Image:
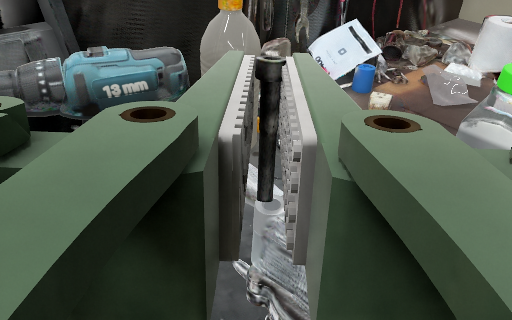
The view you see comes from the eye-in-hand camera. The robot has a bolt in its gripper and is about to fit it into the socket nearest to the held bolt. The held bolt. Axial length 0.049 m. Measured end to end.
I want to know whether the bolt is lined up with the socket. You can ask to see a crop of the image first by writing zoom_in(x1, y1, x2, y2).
zoom_in(190, 130, 320, 260)
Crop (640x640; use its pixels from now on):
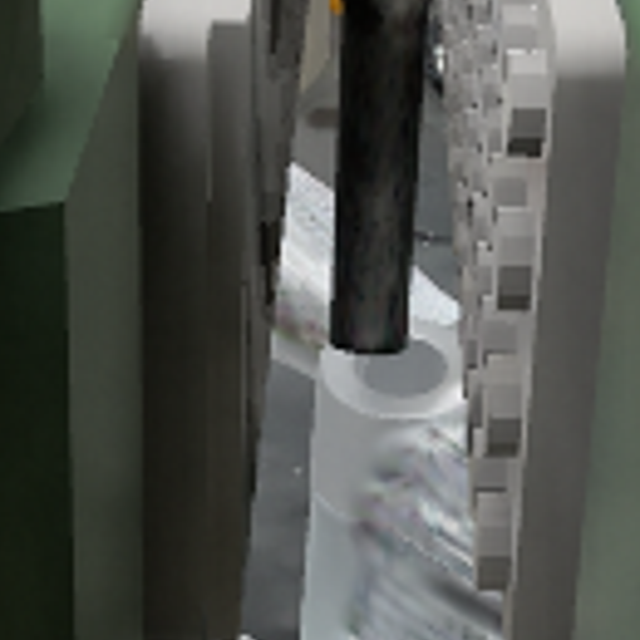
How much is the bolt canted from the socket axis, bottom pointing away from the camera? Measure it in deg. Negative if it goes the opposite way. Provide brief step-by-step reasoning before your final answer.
Bottom at [367, 348]
20 mm back along its center line: [380, 94]
If it were straight, that would be at [384, 105]
The difference has a component of 10.9 px away from the camera
At about 8.5 px/mm, that's 10.9 / 8.5 = 1.3 mm
Its top leans asin(1.3 / 20) = 4° that way, so its bottom points towards the camera
=> -4
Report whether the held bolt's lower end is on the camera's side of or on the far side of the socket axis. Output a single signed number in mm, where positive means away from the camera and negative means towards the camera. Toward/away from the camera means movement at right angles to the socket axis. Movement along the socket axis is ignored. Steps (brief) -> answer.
Bottom at [367, 348], socket at [400, 364]
Gap along the axis ≈ 3.6 mm
Pushed straight in, it lands at [365, 388]
Its miss has a component of 26.4 px towards the camera
Scale that way ≈ 9.26 px/mm
Offset = 26.4 / 9.26 = 2.9 mm
=> -2.9
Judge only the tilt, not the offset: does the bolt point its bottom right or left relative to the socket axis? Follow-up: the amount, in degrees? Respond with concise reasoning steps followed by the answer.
Bottom at [367, 348]
20 mm back along its center line: [380, 94]
If it were straight, that would be at [384, 105]
The difference has a component of 4.5 px left
At about 15.69 px/mm, that's 4.5 / 15.69 = 0.3 mm
Its top leans asin(0.3 / 20) = 1° that way, so its bottom points right
=> 1° right
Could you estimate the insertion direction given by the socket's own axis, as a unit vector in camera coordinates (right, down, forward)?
[-0.04, 0.83, 0.56]
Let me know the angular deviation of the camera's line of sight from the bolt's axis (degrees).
54
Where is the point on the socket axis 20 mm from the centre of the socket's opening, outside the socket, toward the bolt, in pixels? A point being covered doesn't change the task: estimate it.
[419, 130]
